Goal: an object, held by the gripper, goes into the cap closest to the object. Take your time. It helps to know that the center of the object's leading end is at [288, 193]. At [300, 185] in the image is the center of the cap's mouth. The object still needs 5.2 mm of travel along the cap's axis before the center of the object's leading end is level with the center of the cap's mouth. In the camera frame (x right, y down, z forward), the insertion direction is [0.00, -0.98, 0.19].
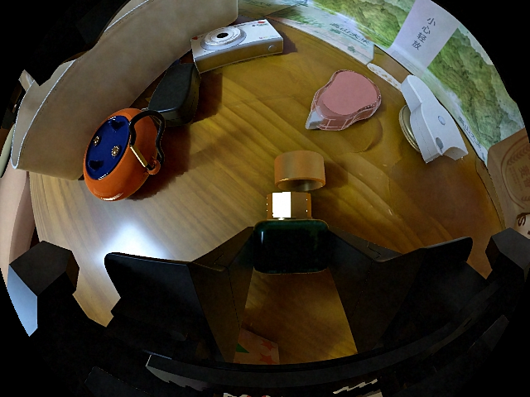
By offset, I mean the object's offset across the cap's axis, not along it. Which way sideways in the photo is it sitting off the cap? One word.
left
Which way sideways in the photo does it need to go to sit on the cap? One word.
right
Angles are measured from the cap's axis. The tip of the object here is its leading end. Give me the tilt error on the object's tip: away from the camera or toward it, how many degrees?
Toward the camera, 5°
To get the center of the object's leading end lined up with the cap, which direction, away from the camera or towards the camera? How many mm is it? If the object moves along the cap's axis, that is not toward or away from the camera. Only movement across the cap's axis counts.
Unclear from this view: somewhere between 1.0 mm towards and 9.0 mm away. A closer look or another angle would help.
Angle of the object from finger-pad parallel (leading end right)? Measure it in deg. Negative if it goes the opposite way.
+1
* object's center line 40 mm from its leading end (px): [289, 262]
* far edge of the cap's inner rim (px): [299, 191]
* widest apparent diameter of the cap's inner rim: 45 px
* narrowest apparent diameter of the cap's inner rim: 11 px
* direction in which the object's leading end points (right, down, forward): [0.00, -0.99, 0.10]
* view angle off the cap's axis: 75°
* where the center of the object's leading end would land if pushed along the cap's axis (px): [288, 185]
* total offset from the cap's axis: 7.2 mm
